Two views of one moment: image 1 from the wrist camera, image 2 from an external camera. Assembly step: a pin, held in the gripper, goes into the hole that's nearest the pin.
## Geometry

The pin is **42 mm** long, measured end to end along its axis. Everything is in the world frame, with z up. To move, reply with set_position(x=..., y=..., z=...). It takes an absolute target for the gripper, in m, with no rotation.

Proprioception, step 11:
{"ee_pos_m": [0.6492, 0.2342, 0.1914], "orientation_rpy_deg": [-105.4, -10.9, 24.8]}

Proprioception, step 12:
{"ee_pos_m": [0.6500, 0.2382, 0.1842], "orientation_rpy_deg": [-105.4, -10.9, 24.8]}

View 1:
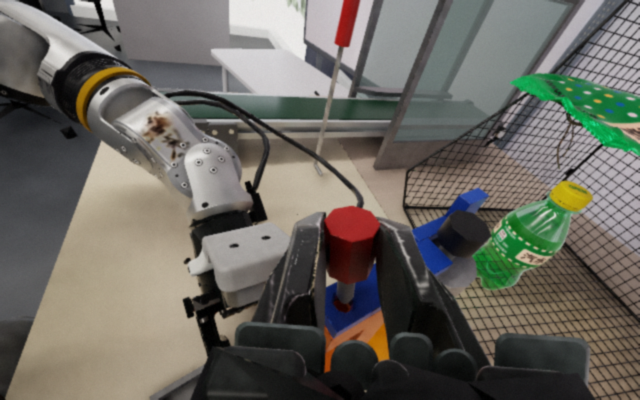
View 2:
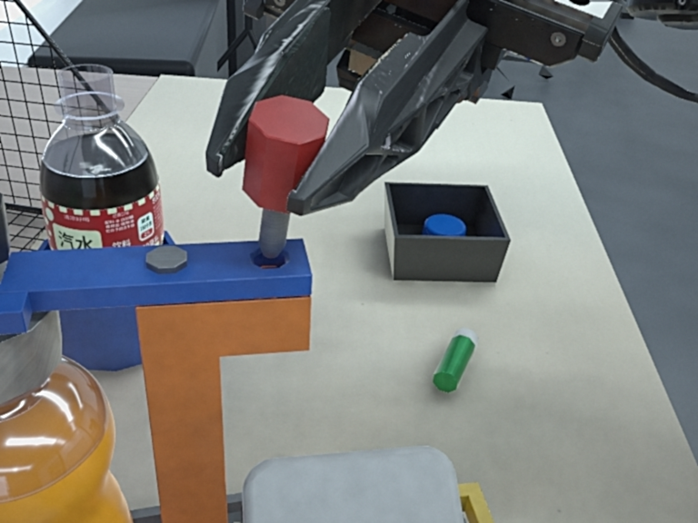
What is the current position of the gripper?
[0.6500, 0.2382, 0.1842]
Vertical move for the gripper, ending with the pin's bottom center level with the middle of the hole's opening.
set_position(x=0.6500, y=0.2382, z=0.1828)
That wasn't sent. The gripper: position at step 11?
[0.6492, 0.2342, 0.1914]
